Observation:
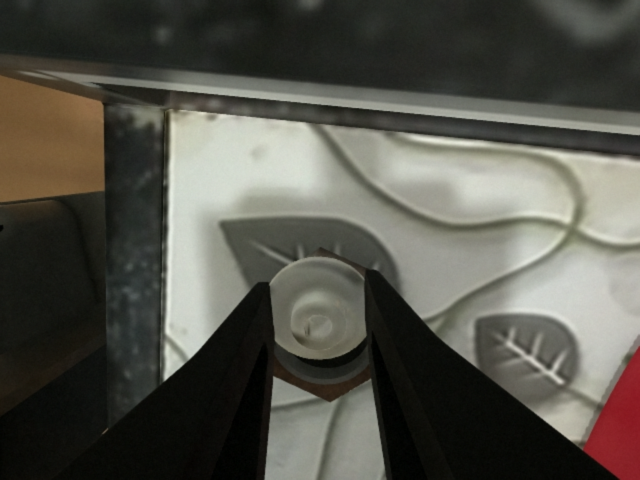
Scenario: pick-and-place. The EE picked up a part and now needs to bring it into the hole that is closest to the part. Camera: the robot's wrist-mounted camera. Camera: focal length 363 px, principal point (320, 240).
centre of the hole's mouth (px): (322, 334)
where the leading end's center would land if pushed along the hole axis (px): (322, 291)
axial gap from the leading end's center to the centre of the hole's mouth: 12 mm
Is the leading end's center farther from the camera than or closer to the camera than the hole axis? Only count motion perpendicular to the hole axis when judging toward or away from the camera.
closer
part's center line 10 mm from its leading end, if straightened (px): (314, 320)
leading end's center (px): (318, 305)
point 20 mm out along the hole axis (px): (315, 368)
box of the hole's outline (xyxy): [274, 287, 372, 379]
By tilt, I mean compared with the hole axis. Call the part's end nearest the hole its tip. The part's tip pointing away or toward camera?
toward
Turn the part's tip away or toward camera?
away
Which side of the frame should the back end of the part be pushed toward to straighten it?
Left
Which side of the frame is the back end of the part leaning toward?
Right
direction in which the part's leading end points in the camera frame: [0.01, -0.32, 0.95]
